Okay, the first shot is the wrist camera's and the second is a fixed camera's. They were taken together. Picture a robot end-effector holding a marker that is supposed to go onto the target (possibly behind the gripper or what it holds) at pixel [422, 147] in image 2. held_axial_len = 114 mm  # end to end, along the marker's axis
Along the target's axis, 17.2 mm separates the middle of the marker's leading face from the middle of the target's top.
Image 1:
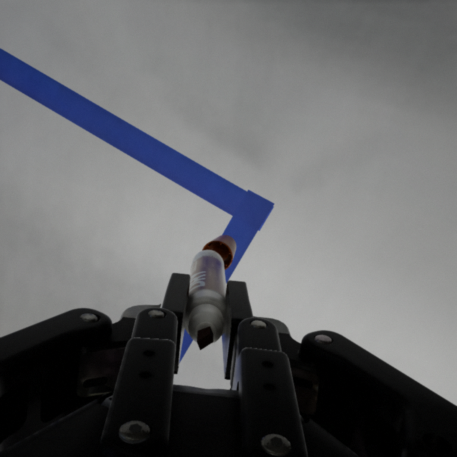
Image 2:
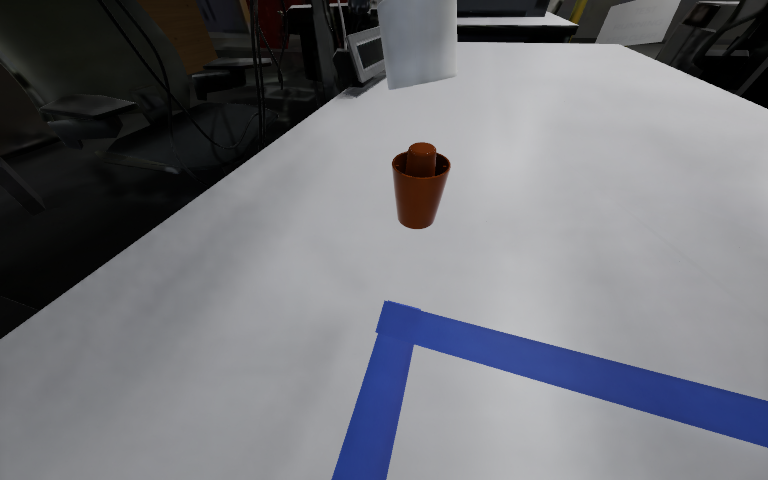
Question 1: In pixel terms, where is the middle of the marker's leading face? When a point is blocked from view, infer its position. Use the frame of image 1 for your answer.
[207, 265]
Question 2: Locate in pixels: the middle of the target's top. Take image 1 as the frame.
[214, 259]
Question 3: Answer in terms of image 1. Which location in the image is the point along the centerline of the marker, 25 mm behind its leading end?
[207, 276]
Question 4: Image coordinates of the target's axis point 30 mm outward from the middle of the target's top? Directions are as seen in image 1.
[201, 275]
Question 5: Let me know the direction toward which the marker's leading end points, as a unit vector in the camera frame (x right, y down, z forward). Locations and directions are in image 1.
[-0.03, -0.14, 0.99]
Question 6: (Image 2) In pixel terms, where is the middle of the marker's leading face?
[421, 83]
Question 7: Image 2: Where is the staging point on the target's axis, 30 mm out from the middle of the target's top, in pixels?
[434, 16]
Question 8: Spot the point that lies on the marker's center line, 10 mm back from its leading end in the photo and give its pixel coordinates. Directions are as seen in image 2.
[418, 34]
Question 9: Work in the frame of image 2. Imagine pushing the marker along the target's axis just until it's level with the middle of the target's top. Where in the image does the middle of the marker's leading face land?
[417, 147]
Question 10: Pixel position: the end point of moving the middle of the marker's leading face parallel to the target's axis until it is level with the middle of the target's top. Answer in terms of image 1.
[215, 256]
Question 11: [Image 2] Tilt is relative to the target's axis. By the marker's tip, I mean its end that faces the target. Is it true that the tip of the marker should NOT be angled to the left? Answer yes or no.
no
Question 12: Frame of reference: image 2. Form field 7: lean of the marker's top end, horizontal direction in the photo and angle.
Left, 10°
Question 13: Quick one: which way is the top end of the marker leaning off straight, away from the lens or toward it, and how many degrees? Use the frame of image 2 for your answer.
Away from the lens, 11°
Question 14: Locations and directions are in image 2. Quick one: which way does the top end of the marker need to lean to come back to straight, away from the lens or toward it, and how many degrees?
Toward the lens, 11°
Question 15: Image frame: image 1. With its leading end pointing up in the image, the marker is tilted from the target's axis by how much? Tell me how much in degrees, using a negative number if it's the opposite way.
-6
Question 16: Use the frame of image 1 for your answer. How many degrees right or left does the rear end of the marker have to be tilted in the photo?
14° left.
